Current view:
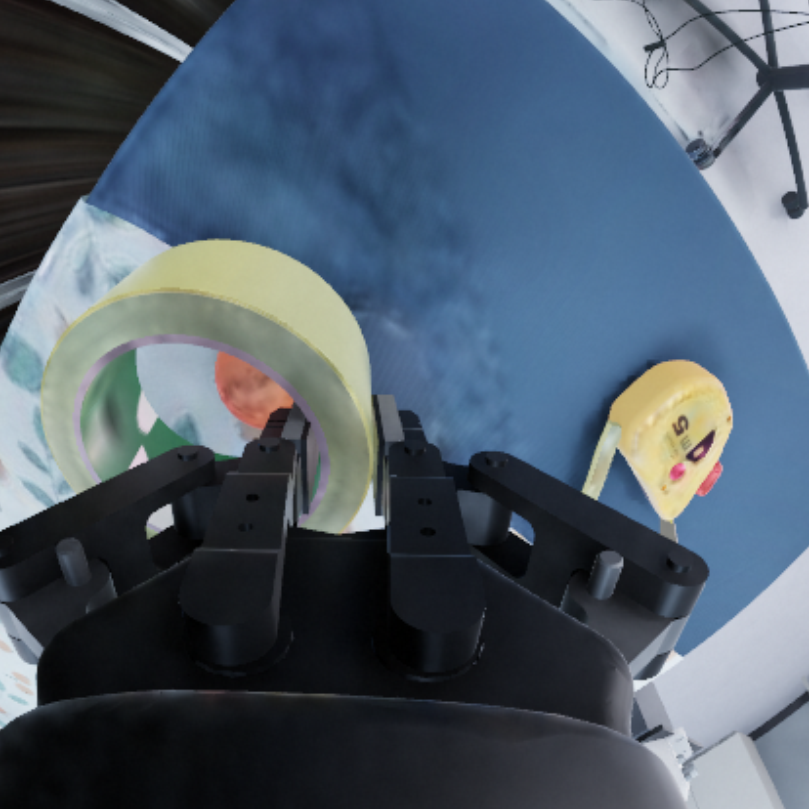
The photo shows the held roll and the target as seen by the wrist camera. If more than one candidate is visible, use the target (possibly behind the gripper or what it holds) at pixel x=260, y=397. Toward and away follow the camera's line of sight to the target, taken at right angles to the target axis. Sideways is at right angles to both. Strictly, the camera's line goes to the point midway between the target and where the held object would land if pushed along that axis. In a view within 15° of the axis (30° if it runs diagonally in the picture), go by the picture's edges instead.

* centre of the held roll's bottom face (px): [229, 377]
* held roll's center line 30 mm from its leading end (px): [208, 424]
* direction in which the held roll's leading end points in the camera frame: [0.00, -0.48, 0.88]
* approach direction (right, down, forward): [0.01, -0.38, 0.92]
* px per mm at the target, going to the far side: 2.3
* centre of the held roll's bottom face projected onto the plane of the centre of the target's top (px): [234, 369]

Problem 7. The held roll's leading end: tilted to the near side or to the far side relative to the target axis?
near side

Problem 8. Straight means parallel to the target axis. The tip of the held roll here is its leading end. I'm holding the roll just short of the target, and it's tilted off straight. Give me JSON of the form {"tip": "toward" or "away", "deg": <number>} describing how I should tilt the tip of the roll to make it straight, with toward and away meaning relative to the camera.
{"tip": "away", "deg": 6}

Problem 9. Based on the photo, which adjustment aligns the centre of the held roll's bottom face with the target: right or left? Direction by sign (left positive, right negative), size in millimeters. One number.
-14.1

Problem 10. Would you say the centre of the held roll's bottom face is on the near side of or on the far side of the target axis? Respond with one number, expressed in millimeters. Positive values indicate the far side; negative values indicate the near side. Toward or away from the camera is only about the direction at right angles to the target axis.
-5.5

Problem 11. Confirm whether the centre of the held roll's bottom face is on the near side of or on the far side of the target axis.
near side

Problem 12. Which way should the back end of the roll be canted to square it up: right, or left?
It should be canted left.

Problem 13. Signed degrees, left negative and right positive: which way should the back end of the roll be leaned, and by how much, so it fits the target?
-3°
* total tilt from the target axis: 7°
